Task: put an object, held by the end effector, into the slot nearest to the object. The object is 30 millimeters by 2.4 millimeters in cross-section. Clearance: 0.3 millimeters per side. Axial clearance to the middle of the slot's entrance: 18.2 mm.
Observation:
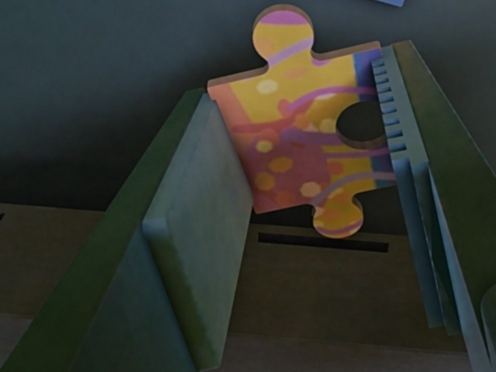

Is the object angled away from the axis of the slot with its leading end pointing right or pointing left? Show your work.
Leading end at (343, 233)
50 mm back along its center line: (277, 15)
If it were straight, that would be at (368, 13)
The difference has a component of 90.4 px left
At about 6.3 px/mm, that's 90.4 / 6.3 = 14.3 mm
Its rear end leans asin(14.3 / 50) = 17° that way, so its leading end points right
So: right
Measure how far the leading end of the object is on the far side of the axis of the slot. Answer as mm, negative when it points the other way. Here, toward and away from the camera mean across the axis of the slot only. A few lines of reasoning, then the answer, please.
Leading end at (343, 233), slot at (322, 242)
Gap along the axis ≈ 18.2 mm
Pushed straight in, it lands at (336, 291)
Its miss has a component of 47.4 px to the near side
Scale that way ≈ 3.49 px/mm
Offset = 47.4 / 3.49 = 13.6 mm
So: -13.6
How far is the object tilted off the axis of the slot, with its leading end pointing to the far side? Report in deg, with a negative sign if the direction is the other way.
0
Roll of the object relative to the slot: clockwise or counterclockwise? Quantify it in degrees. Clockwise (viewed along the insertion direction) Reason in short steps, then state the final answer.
Across its leading end, its midline runs from (325, 237) to (360, 229)
Matched to the slot, that would run from (325, 235) to (360, 231)
So it's rolled about 6° counterclockwise
So: 6° counterclockwise
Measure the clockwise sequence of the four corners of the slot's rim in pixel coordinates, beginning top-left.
(258, 232), (388, 243), (389, 252), (256, 242)
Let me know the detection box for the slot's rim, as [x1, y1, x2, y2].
[256, 232, 389, 252]
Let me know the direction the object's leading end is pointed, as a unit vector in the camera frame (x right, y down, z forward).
[0.24, 0.80, 0.55]
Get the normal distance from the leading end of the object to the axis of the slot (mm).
14.2
